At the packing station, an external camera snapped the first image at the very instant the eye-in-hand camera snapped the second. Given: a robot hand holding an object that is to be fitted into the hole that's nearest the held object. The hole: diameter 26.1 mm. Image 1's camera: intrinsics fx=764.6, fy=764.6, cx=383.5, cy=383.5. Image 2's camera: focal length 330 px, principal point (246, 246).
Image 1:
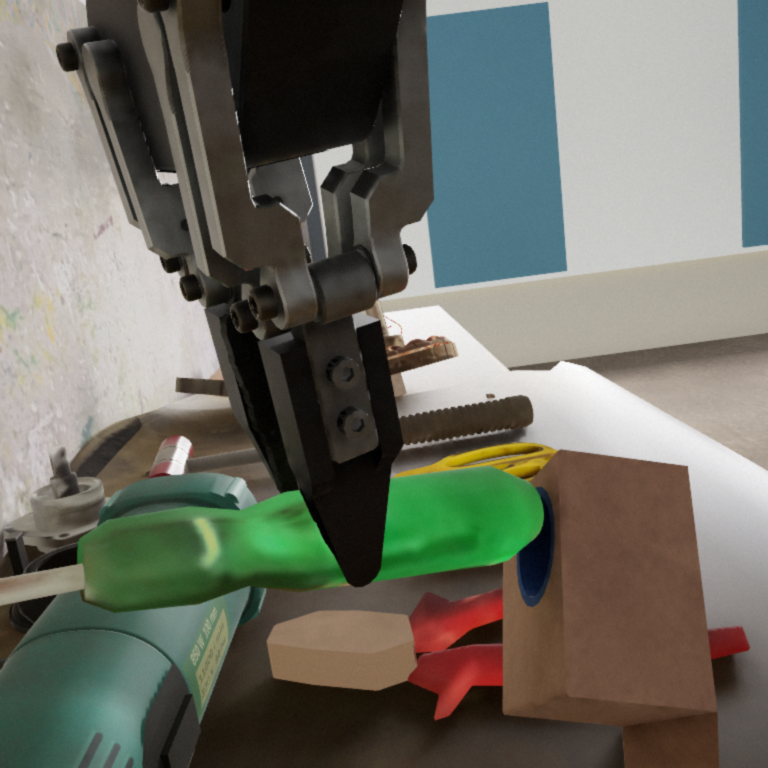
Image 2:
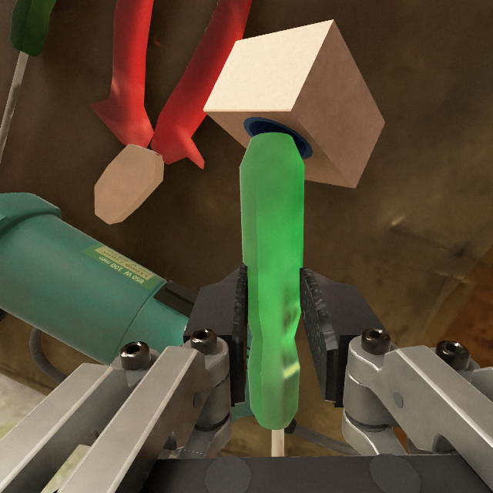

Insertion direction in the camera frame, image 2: [0.42, -0.91, 0.05]
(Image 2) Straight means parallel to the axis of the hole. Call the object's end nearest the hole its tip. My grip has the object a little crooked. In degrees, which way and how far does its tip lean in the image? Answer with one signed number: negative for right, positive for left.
25°
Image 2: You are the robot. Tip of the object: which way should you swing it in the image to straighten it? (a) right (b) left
a
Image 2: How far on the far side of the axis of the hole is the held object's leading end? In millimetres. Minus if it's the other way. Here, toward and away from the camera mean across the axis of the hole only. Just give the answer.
-9
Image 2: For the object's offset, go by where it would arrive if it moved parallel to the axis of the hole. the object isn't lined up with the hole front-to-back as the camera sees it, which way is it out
forward, toward the camera
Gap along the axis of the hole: 4 mm
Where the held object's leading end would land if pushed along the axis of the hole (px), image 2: (276, 129)
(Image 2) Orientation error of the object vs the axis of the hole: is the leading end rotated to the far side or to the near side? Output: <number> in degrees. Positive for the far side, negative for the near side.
-1
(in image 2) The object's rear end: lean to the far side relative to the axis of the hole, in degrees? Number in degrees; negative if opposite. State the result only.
1
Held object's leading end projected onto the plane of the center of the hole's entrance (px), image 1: (539, 511)
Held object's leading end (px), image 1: (523, 509)
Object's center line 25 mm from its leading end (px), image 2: (272, 203)
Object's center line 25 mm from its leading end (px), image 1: (443, 521)
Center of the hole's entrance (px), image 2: (277, 139)
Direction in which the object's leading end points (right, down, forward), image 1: [0.87, -0.04, 0.48]
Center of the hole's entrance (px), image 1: (534, 545)
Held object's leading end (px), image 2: (271, 139)
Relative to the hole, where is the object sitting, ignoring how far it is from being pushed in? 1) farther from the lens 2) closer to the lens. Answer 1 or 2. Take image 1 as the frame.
2
